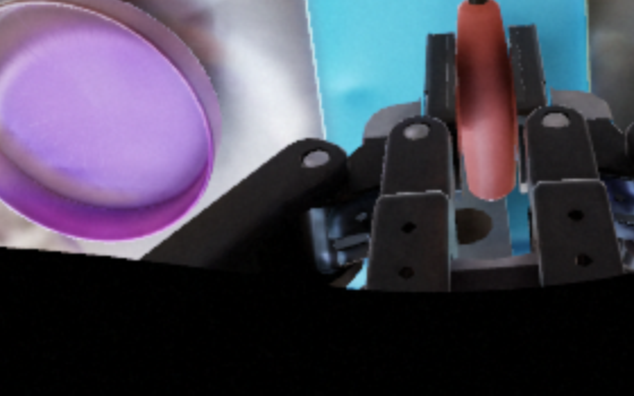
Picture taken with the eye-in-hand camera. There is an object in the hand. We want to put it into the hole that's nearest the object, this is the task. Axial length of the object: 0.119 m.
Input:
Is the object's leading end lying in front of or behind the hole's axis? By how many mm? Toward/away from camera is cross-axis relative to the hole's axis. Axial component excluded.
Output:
In front, 3 mm

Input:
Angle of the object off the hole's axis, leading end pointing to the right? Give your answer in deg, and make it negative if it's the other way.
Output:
-0.3

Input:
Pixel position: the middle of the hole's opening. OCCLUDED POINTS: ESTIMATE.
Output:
(464, 225)

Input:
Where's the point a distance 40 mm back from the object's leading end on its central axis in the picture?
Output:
(482, 45)

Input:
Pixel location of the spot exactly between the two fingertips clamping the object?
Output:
(483, 64)

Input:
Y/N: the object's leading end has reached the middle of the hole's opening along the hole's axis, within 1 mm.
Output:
No

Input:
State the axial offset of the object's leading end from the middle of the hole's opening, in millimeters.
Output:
12 mm

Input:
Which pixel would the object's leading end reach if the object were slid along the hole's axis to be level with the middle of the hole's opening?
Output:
(495, 230)

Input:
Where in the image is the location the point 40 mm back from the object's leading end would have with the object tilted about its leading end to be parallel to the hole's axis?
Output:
(481, 46)

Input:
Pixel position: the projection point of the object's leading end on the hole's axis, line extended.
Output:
(460, 186)

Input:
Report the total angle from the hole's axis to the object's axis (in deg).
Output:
0.8°
